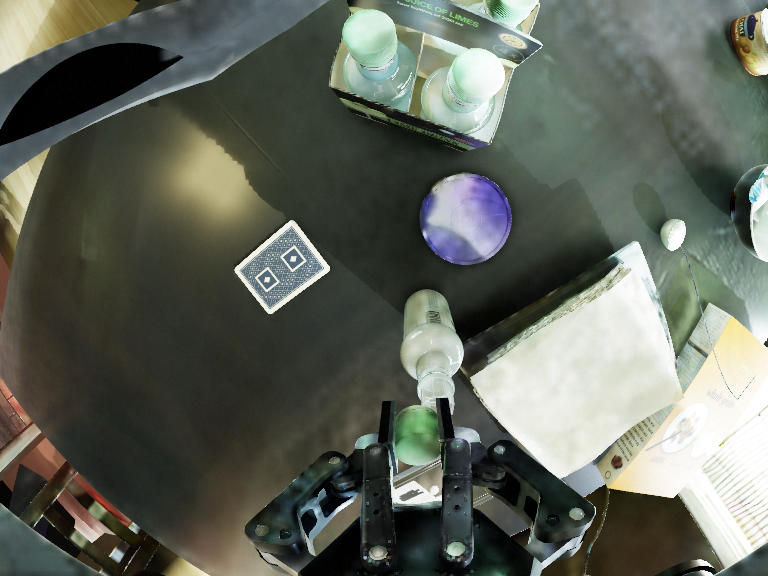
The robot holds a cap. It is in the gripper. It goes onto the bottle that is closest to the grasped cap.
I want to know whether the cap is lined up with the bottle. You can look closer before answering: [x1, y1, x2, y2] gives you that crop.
[340, 350, 480, 490]
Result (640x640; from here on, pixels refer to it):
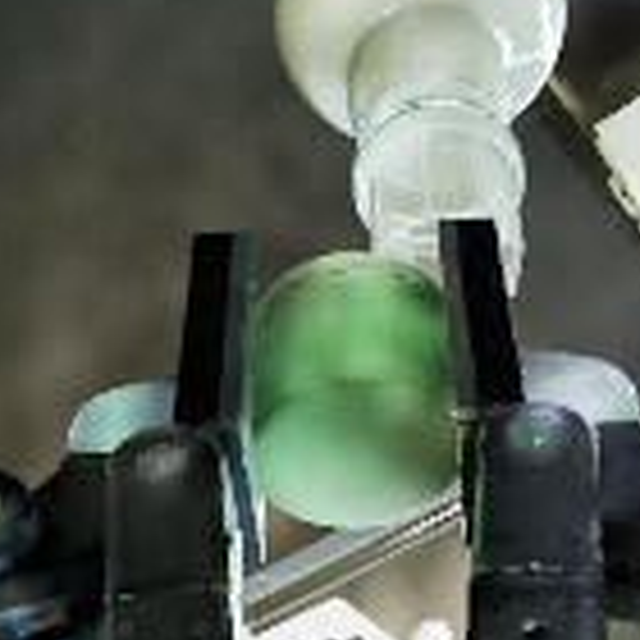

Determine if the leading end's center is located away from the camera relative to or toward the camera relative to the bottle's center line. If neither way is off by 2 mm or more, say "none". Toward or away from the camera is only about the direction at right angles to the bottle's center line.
toward

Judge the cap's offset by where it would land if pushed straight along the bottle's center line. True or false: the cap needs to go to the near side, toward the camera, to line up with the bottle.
False
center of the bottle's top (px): (447, 268)
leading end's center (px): (352, 330)
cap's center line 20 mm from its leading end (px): (355, 442)
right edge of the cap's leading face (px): (454, 322)
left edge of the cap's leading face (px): (251, 336)
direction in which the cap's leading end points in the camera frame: [0.06, -0.33, 0.94]

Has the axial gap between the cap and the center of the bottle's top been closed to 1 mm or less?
no
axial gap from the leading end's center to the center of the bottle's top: 16.0 mm
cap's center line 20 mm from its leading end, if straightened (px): (354, 442)
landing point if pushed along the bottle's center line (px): (351, 251)
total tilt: 0°
